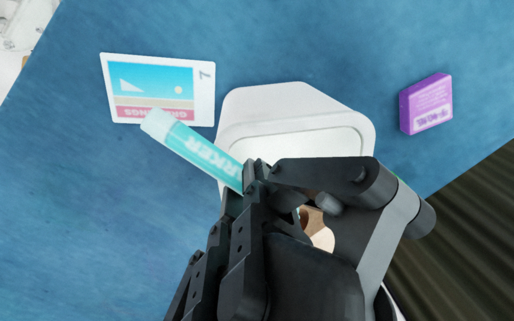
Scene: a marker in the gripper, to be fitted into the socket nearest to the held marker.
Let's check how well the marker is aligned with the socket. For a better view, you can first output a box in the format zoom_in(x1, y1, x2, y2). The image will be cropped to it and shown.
zoom_in(260, 160, 360, 260)
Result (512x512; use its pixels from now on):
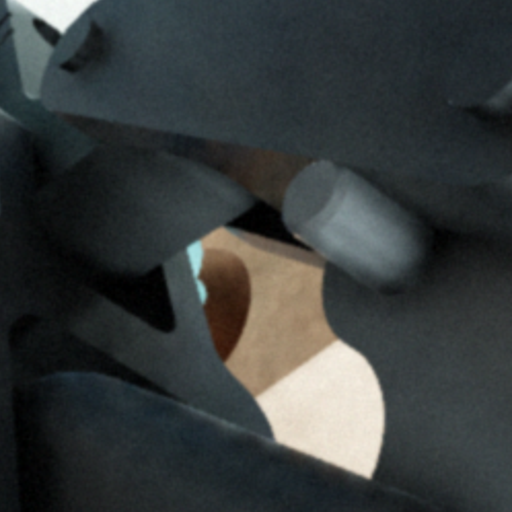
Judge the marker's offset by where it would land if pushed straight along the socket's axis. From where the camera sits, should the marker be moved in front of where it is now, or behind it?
behind
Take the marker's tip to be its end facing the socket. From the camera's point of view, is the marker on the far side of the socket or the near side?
The near side
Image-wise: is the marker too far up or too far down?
Too far up
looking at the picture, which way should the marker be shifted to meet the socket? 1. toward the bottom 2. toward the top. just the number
1
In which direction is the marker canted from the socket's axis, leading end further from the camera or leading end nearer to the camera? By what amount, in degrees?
nearer, 5 degrees
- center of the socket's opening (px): (190, 320)
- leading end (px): (202, 300)
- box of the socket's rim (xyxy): [134, 248, 251, 396]
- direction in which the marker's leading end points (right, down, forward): [0.78, 0.56, 0.28]
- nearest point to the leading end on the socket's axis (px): (183, 315)
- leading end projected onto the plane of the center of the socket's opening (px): (209, 305)
